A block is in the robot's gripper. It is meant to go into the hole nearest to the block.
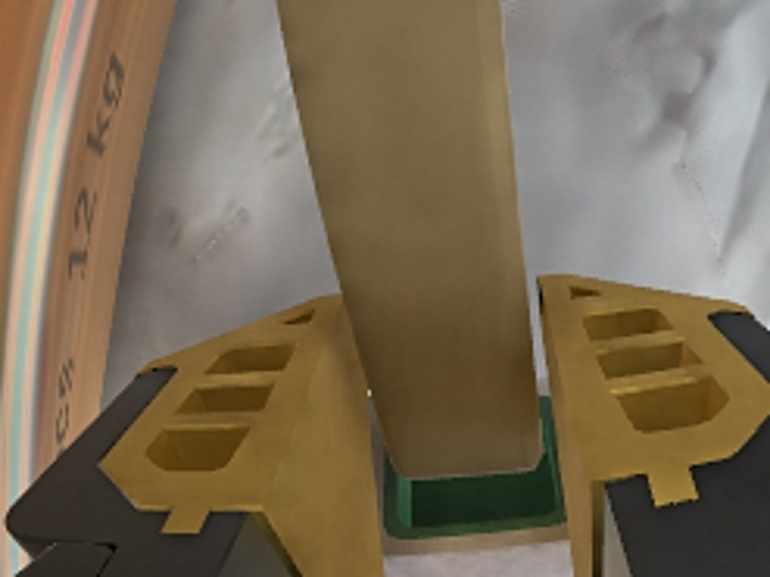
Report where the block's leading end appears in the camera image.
(468, 430)
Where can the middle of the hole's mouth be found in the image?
(474, 463)
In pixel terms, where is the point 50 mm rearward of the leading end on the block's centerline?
(426, 198)
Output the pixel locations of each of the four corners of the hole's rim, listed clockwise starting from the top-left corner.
(399, 417), (543, 402), (562, 513), (396, 529)
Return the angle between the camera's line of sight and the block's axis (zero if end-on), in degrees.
41°
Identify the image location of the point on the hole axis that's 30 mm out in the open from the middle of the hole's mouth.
(452, 350)
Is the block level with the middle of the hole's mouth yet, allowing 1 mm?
No
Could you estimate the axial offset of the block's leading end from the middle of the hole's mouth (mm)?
5.1 mm
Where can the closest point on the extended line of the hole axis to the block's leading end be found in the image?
(471, 447)
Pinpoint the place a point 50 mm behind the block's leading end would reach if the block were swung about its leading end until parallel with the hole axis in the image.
(427, 203)
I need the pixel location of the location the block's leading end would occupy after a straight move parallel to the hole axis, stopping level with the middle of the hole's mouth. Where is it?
(471, 447)
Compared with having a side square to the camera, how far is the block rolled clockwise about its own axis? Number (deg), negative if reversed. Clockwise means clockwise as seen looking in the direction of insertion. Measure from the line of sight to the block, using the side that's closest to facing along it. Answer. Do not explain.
7
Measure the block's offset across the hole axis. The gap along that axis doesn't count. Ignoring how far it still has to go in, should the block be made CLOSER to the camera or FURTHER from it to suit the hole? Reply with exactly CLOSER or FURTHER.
CLOSER
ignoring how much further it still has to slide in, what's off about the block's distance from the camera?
it's too far
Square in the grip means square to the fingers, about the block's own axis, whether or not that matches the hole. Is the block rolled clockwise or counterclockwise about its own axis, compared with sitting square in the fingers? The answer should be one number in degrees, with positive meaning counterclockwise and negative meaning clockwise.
-2
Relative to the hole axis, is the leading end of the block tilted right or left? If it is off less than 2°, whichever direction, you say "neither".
neither
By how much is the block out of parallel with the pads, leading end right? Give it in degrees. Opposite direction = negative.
0
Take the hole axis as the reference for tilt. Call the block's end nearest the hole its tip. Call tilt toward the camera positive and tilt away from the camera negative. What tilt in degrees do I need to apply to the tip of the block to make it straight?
-2°
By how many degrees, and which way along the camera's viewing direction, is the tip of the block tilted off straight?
2° toward the camera
